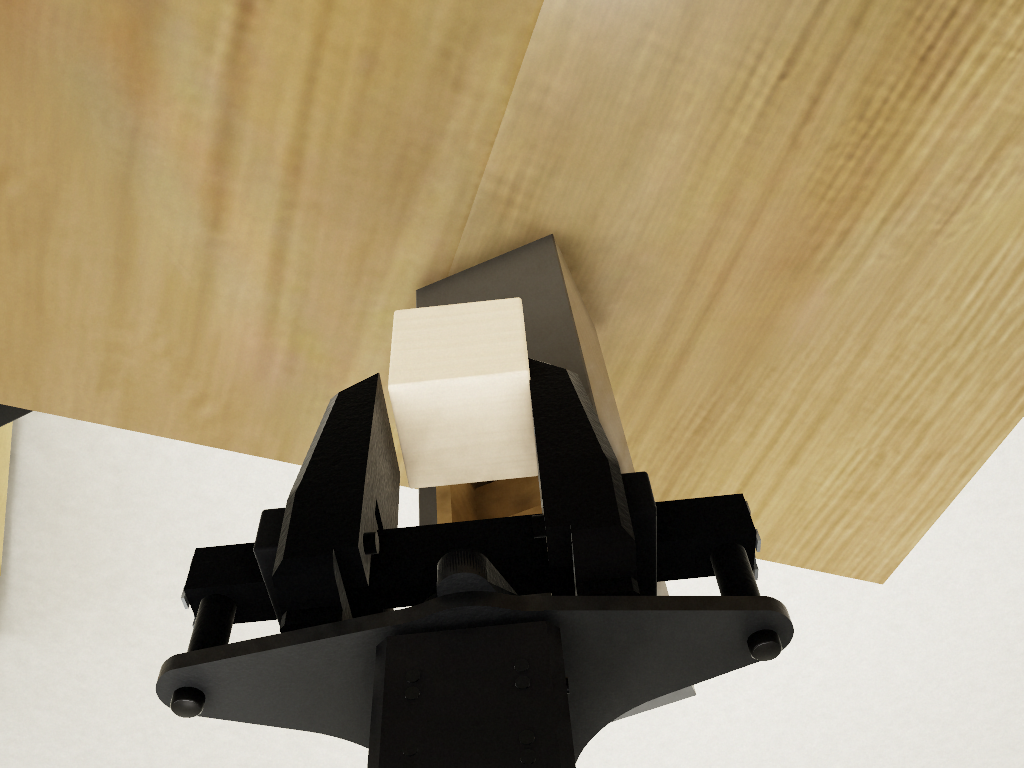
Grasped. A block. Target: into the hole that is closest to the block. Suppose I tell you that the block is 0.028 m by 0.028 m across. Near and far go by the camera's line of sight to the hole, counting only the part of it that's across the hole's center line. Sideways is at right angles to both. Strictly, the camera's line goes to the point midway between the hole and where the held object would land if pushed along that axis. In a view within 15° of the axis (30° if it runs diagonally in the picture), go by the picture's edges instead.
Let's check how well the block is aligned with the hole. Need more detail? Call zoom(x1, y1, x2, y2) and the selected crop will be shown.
zoom(360, 300, 740, 680)
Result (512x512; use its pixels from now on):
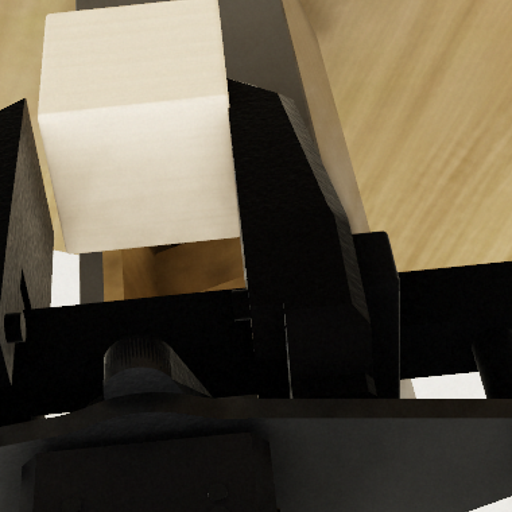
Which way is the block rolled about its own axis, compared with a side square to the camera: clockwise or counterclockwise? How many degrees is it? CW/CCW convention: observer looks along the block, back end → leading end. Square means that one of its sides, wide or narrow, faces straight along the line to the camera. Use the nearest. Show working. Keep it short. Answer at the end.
Across its leading end, its midline runs from (69, 198) to (236, 181)
Square to the camera, that would run from (69, 203) to (235, 177)
So it's rolled about 4° clockwise
Answer: clockwise, 4°
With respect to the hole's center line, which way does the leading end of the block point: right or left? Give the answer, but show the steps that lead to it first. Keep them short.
Leading end at (152, 190)
20 mm back along its center line: (138, 93)
If it were straight, that would be at (100, 103)
The difference has a component of 37.1 px right
At about 6.37 px/mm, that's 37.1 / 6.37 = 5.8 mm
Its back end leans asin(5.8 / 20) = 17° that way, so its leading end points left
Answer: left
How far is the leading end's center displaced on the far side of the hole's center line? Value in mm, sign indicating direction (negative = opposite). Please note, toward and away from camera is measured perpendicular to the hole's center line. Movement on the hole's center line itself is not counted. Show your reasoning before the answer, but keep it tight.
Leading end at (152, 190), hole at (203, 224)
Gap along the axis ≈ 18.3 mm
Pushed straight in, it lands at (195, 261)
Its miss has a component of 28.4 px towards the camera
Scale that way ≈ 3.68 px/mm
Offset = 28.4 / 3.68 = 7.7 mm
Answer: -7.7
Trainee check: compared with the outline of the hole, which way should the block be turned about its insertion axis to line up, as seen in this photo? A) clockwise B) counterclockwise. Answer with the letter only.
B
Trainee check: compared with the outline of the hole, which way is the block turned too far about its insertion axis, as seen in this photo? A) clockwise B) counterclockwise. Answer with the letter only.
A
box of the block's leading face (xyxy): [66, 129, 242, 256]
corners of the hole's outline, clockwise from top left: (118, 196), (275, 137), (299, 255), (125, 319)
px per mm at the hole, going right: 5.6
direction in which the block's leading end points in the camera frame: [0.09, 0.79, 0.61]
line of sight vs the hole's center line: 50°
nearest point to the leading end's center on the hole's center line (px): (161, 152)
